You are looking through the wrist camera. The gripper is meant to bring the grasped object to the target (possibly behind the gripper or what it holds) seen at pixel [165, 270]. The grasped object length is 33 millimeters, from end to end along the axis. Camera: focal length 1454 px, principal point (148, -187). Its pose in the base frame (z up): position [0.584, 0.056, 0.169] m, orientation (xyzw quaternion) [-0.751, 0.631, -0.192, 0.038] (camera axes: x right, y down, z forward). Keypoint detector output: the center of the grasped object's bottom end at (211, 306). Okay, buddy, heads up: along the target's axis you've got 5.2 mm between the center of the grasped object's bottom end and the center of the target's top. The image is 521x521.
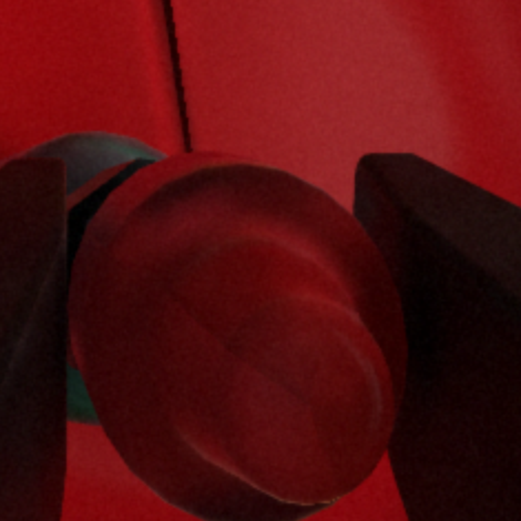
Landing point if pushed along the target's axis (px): (191, 306)

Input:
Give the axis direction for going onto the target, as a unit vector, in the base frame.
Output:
[0.00, 0.00, -1.00]

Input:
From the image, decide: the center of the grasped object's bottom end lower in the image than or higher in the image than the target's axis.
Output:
Lower

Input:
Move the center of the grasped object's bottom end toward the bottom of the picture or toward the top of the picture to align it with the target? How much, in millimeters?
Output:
2 mm up
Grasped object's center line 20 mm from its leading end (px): (248, 355)
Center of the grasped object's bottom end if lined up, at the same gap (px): (183, 270)
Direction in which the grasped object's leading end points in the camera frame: [-0.07, 0.19, 0.98]
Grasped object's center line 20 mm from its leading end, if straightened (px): (306, 311)

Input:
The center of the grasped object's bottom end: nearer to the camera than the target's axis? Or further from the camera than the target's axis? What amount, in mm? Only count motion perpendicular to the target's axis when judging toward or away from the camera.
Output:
2 mm further

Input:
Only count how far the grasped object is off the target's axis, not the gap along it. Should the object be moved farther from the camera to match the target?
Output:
No

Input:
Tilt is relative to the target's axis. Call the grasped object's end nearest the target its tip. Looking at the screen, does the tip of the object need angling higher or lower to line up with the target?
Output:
Lower

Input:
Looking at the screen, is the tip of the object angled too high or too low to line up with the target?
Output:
Too high

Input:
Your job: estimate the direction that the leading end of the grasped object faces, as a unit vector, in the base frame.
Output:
[0.14, -0.16, -0.98]
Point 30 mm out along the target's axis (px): (300, 265)

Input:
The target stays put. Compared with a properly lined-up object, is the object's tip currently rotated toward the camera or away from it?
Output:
The tip is rotated 10° away from the camera.
